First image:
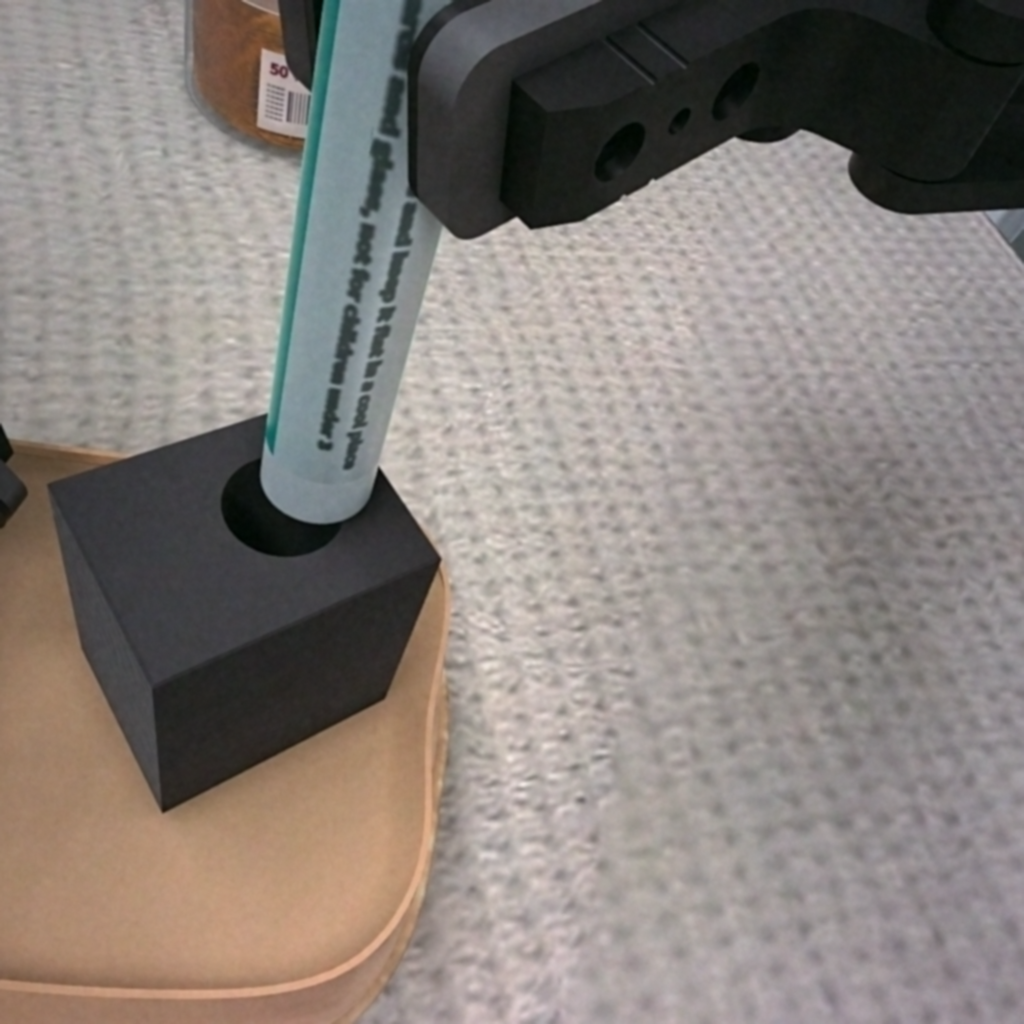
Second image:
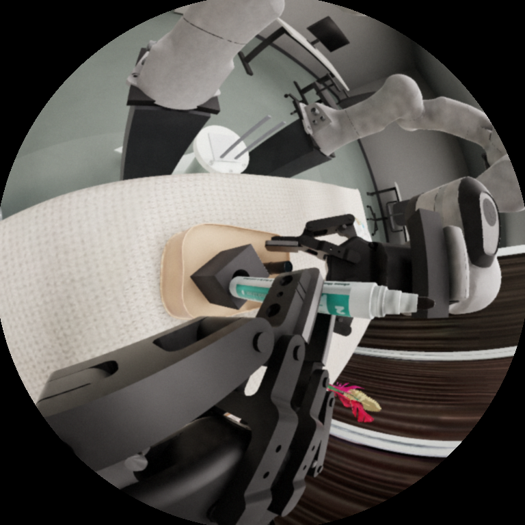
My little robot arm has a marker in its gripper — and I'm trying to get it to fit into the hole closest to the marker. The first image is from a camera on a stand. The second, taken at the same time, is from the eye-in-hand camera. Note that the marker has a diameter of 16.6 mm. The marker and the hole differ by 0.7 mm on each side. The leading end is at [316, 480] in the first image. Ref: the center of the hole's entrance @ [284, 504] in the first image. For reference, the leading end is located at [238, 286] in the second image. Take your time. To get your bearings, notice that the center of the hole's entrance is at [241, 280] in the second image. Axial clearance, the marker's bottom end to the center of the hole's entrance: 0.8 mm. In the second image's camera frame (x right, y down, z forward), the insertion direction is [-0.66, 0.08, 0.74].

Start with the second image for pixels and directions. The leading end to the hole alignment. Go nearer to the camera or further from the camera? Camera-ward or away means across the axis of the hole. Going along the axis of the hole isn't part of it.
further

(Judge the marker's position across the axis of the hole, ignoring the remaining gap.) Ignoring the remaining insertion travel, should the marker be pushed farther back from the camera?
Yes.

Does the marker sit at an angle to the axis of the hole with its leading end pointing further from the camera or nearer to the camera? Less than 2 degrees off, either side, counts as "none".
none

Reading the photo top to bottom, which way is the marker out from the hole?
Toward the bottom

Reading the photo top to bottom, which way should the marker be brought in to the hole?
Toward the top
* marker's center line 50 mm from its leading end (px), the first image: [372, 207]
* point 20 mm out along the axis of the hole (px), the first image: [295, 420]
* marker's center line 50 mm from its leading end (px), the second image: [285, 293]
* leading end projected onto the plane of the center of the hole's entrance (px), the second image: [237, 286]
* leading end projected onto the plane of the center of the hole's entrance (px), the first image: [316, 483]

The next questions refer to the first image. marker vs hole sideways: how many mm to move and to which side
4.1 mm, left

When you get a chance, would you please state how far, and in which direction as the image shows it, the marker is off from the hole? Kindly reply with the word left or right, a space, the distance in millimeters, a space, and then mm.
right 4.1 mm
